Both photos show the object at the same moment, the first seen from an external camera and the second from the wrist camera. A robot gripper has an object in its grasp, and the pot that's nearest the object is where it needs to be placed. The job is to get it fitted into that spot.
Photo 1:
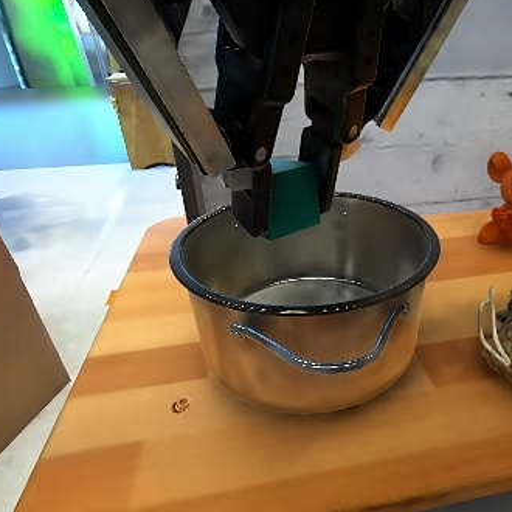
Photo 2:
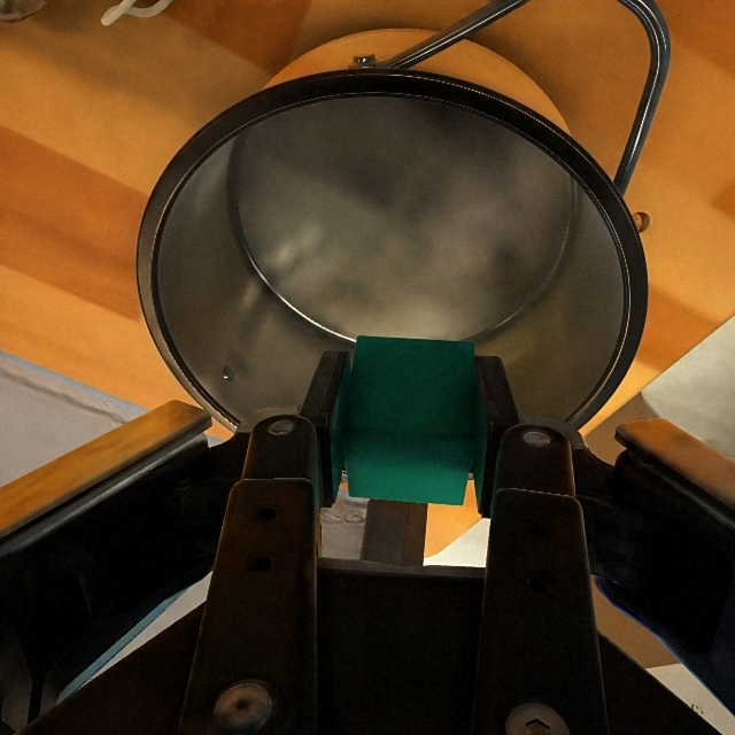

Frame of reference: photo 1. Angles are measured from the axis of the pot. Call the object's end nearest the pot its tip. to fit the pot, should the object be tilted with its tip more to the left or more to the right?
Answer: left
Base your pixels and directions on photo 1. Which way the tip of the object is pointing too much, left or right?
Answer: It points too much to the right.
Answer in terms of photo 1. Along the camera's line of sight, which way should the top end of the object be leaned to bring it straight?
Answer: Toward the camera
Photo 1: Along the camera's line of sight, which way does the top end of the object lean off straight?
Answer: Away from the camera
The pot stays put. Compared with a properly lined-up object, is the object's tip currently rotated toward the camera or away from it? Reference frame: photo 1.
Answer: The tip is rotated 5° toward the camera.
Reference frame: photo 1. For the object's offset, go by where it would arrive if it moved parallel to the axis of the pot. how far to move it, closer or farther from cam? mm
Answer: closer, 2.8 mm
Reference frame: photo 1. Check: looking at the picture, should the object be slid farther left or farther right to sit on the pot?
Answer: Farther right
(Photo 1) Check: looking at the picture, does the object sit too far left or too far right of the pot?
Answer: Too far left
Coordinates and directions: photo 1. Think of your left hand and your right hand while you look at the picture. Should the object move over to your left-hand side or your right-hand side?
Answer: It should move over to the right-hand side.
